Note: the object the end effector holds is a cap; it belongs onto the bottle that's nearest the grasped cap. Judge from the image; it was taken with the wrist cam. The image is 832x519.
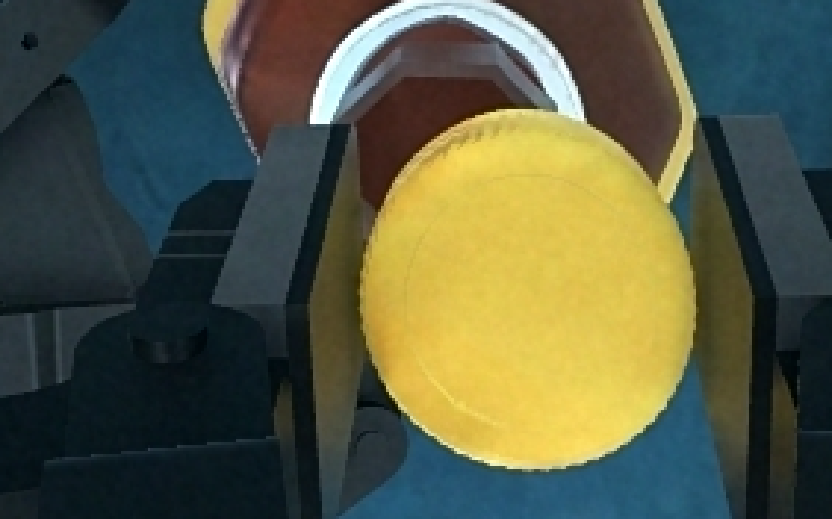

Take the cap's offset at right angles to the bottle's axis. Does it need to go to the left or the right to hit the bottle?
left

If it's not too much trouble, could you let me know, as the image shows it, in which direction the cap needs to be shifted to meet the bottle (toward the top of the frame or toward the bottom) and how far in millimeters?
Toward the top of the frame, 6.2 mm

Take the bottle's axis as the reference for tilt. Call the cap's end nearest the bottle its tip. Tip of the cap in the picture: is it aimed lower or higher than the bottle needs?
lower
